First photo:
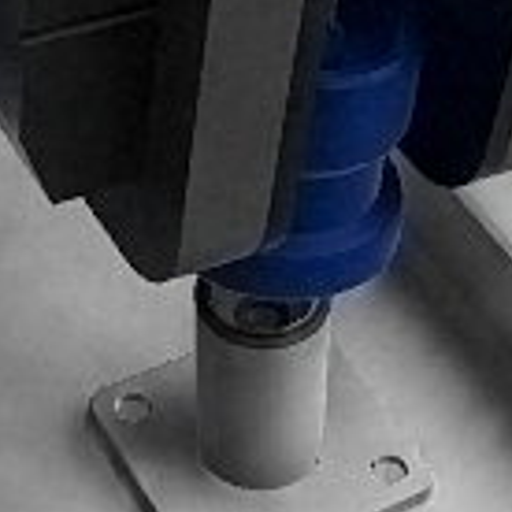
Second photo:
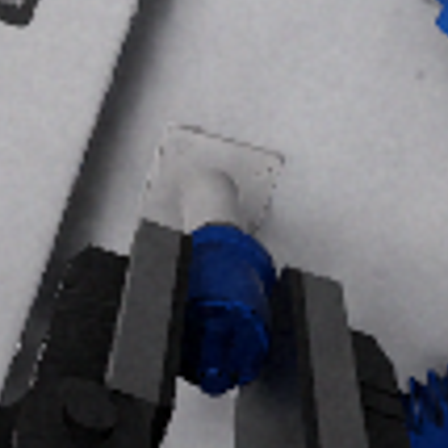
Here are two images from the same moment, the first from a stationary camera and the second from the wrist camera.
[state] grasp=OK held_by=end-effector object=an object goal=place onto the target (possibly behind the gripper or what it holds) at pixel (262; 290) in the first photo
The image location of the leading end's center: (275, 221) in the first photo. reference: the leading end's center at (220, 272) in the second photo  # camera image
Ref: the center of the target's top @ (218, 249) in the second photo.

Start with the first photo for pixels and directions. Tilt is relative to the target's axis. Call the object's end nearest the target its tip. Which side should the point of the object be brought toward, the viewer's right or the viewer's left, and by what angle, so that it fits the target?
The viewer's right, 4.2°

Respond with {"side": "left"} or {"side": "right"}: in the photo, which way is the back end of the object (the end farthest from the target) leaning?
{"side": "right"}

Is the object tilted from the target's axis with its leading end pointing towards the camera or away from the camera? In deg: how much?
Towards, 6.2°
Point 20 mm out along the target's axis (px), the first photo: (271, 41)
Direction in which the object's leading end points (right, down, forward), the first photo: [-0.18, 0.86, 0.49]
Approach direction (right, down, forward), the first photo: [-0.11, 0.80, 0.59]
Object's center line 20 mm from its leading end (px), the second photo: (213, 372)
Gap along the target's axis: 0.6 cm
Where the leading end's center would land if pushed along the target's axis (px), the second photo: (215, 247)
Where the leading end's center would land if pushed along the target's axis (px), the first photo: (272, 290)

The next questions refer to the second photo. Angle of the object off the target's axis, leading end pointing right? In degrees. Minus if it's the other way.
7.5

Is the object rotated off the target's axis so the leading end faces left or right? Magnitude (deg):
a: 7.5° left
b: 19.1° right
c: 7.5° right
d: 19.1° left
c
